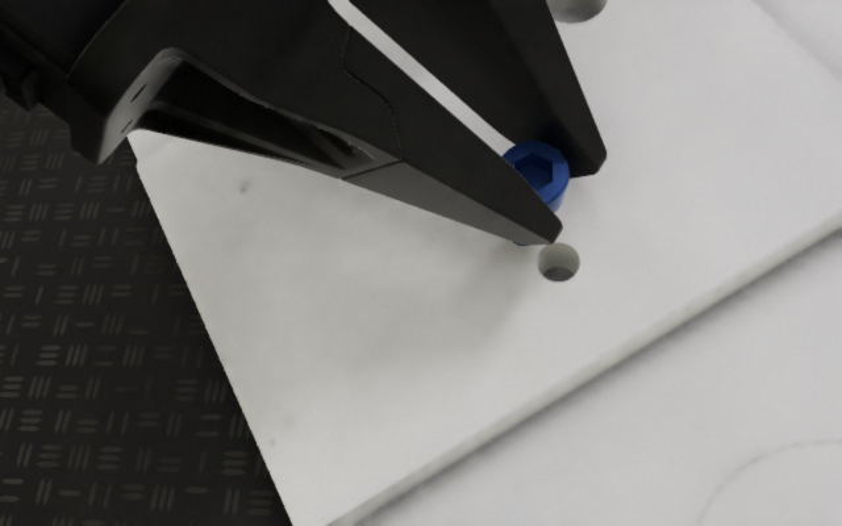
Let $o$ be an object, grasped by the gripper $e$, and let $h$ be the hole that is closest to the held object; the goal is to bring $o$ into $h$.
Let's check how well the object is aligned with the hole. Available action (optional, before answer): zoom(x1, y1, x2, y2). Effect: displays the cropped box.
zoom(450, 140, 620, 310)
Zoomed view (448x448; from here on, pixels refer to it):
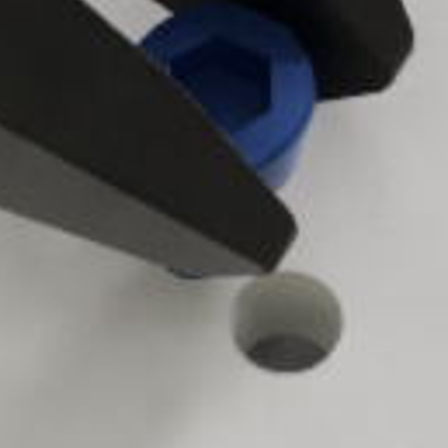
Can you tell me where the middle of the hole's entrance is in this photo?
(285, 320)
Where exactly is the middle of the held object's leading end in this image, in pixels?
(197, 233)
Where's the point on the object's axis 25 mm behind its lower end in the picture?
(217, 103)
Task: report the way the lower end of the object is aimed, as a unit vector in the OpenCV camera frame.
[0.08, 0.31, 0.95]
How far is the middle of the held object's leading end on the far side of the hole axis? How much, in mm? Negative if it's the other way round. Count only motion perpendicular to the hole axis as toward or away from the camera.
6
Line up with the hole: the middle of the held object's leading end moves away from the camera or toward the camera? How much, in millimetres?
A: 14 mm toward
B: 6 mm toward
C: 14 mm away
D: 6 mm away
B
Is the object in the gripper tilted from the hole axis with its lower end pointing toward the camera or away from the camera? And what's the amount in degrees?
away, 4°
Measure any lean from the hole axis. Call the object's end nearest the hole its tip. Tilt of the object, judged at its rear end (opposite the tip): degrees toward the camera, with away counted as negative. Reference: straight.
4°
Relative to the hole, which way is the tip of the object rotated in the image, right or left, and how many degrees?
Left, 5 degrees
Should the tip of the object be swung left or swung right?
It should be swung right.
